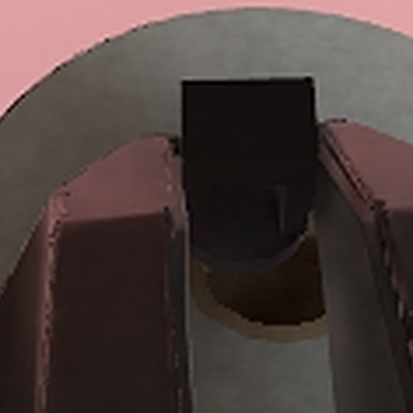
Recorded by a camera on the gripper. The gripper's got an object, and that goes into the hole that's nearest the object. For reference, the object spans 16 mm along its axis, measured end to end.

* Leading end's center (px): (240,215)
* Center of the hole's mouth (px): (277,259)
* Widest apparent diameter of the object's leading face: 137 px
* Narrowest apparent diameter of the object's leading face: 120 px
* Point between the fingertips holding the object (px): (243,151)
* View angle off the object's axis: 26°
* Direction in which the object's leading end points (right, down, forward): [0.01, 0.47, 0.88]
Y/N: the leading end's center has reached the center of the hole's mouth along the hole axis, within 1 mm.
No
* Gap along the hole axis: 9 mm
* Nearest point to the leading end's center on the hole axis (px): (286,204)
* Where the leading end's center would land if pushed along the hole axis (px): (234,269)
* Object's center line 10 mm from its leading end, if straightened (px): (247,145)
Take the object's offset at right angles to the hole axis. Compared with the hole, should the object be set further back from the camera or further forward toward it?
Further back
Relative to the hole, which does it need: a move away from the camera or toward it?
away
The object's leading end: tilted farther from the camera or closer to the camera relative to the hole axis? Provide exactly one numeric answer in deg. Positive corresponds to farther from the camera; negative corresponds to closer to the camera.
7
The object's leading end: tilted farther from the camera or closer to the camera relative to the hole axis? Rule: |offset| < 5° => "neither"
Farther
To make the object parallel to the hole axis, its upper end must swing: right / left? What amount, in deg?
0°
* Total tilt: 7°
